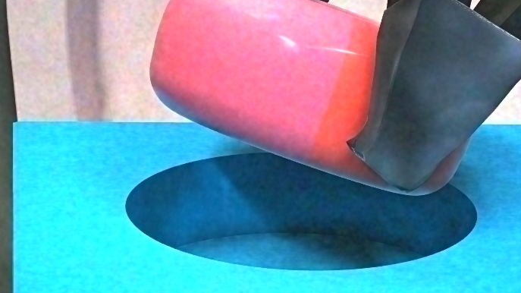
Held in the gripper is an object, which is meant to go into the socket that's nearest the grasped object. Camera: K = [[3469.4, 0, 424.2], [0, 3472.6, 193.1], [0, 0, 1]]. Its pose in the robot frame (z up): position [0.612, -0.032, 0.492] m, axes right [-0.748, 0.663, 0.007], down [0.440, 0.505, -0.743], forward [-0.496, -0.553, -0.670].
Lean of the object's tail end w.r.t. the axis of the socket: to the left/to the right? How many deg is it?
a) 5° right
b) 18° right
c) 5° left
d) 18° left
b

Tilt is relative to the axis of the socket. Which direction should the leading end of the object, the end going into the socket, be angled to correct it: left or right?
right

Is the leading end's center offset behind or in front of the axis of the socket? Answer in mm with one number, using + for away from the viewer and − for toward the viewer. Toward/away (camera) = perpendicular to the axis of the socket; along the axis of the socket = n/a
2

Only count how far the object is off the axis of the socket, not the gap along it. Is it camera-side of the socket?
No.

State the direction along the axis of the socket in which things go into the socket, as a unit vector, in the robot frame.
[0.28, 0.27, -0.92]

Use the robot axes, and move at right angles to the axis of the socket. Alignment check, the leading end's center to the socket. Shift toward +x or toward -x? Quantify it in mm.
0 mm

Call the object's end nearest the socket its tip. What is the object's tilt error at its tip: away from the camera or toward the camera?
The tip is off by 15° toward the camera.

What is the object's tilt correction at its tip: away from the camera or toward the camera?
The tip needs 15° away from the camera.
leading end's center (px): [290, 151]
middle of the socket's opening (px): [301, 208]
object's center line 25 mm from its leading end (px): [338, 18]
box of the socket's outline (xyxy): [125, 152, 476, 270]
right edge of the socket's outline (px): [477, 214]
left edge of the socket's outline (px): [125, 202]
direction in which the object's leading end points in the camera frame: [-0.34, 0.94, 0.06]
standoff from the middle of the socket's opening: 10 mm
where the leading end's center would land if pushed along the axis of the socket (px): [289, 203]
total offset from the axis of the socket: 3 mm
